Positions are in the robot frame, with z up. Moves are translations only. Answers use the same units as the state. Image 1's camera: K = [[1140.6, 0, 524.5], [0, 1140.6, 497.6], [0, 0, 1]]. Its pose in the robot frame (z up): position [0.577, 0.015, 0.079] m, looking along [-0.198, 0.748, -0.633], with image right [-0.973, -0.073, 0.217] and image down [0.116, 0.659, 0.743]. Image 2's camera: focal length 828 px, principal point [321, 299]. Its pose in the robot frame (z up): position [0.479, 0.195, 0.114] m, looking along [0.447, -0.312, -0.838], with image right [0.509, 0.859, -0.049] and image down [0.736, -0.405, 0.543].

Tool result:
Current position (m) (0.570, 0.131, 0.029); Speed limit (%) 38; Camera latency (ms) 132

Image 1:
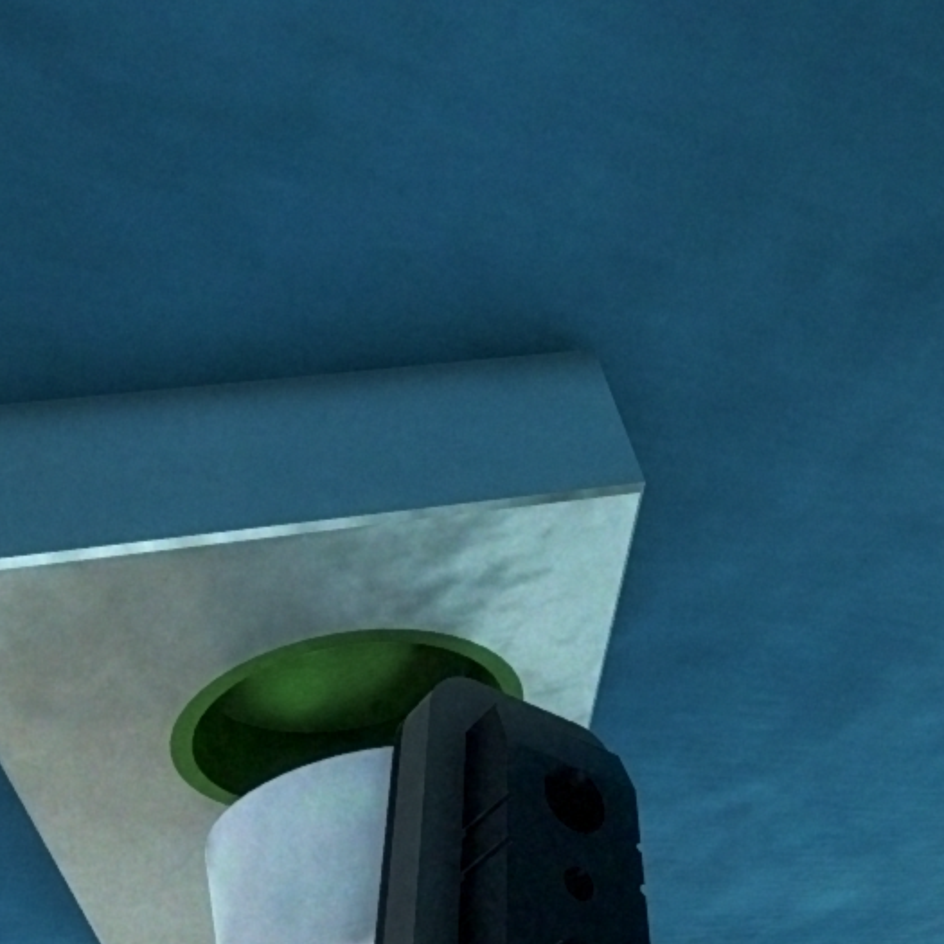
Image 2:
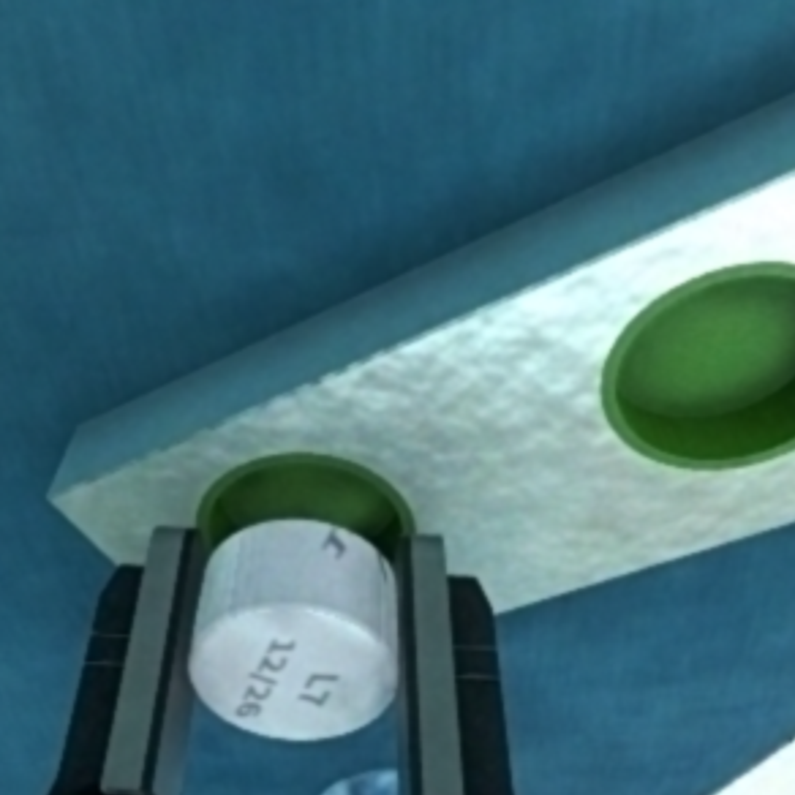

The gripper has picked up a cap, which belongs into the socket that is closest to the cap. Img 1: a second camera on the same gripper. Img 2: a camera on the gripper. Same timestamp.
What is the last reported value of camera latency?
132 ms

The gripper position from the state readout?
(0.570, 0.131, 0.029)
